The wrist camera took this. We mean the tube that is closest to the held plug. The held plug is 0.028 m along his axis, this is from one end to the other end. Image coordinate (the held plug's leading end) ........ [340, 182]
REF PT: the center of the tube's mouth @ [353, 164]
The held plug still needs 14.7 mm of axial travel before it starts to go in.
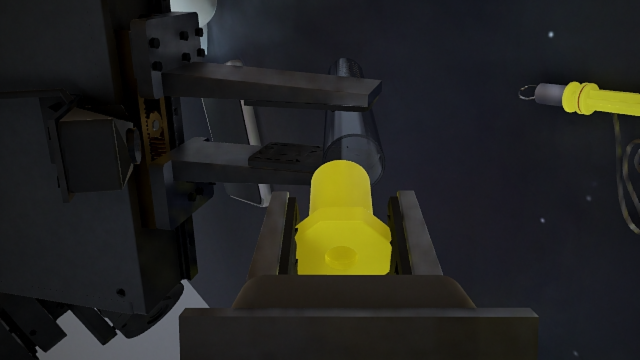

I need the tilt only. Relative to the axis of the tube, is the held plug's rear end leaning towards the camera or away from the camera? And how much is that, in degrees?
Away, 17 degrees
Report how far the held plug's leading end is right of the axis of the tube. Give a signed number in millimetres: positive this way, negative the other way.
-4.1
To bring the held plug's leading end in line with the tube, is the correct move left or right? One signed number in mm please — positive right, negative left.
4.1
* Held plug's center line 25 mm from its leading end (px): [341, 247]
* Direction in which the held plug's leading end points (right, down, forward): [0.02, -0.62, 0.78]
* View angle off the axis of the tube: 19 degrees
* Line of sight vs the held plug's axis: 39 degrees
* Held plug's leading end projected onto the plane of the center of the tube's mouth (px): [339, 164]
